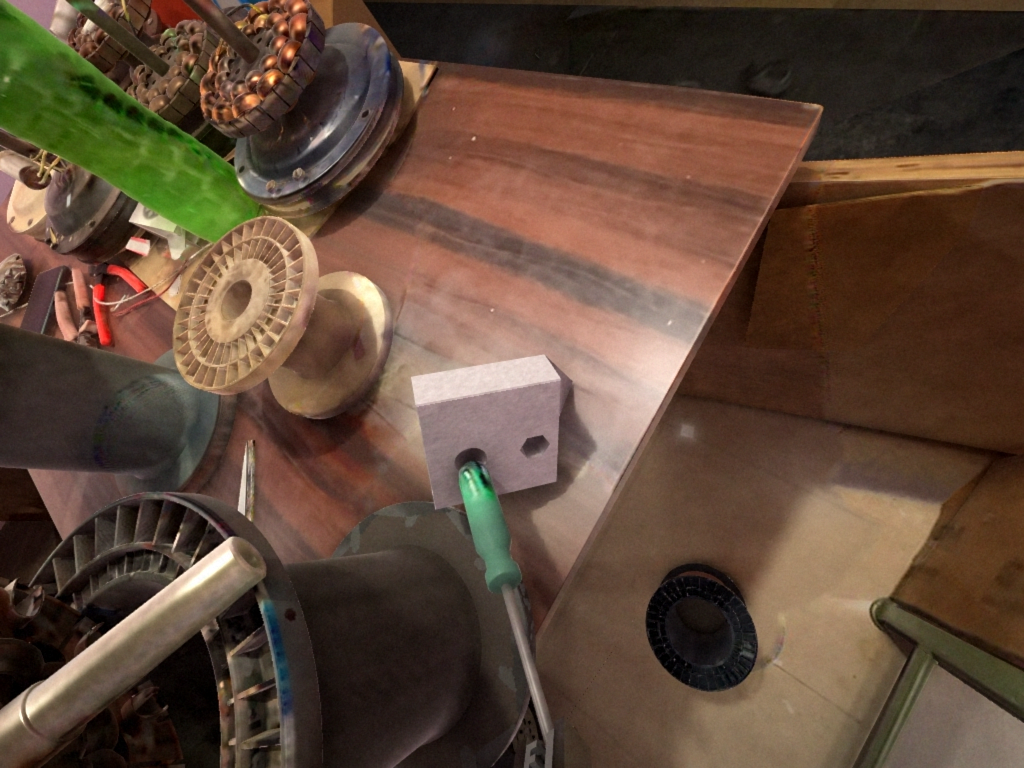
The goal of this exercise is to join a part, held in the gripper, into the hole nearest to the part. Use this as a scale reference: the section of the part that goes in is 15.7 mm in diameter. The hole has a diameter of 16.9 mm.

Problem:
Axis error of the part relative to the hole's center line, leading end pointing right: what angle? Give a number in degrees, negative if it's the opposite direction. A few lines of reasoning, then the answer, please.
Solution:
Leading end at (471, 468)
50 mm back along its center line: (496, 549)
If it were straight, that would be at (495, 551)
The difference has a component of 1.3 px right
At about 2.43 px/mm, that's 1.3 / 2.43 = 0.5 mm
Its rear end leans asin(0.5 / 50) = 1° that way, so its leading end points left
Final answer: -1
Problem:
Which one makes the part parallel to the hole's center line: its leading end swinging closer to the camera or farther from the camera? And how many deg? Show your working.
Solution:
If it were straight, the part would be seen about 45° from end-on
It's seen about 44° from end-on
Its rear end leans 45 - 44 = 1° closer to the camera, so its leading end points farther from the camera
Final answer: 1 deg closer
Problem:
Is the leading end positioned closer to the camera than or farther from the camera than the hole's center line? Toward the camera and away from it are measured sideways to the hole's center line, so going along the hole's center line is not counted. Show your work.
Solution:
Leading end at (471, 468), hole at (470, 460)
Gap along the axis ≈ 2.3 mm
Pushed straight in, it lands at (470, 465)
Its miss has a component of 4.3 px farther from the camera
Scale that way ≈ 1.42 px/mm
Offset = 4.3 / 1.42 = 3.0 mm
Final answer: Farther
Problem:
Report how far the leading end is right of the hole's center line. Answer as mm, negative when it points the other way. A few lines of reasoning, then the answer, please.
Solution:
Leading end at (471, 468), hole at (470, 460)
Gap along the axis ≈ 2.3 mm
Pushed straight in, it lands at (470, 465)
Its miss has a component of 1.2 px left
Scale that way ≈ 1.98 px/mm
Offset = 1.2 / 1.98 = 0.6 mm
Final answer: -0.6
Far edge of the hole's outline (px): (474, 472)
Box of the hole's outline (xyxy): [454, 447, 487, 473]
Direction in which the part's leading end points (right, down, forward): [-0.28, -0.52, 0.81]
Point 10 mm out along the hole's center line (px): (474, 474)
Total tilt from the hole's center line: 1 deg
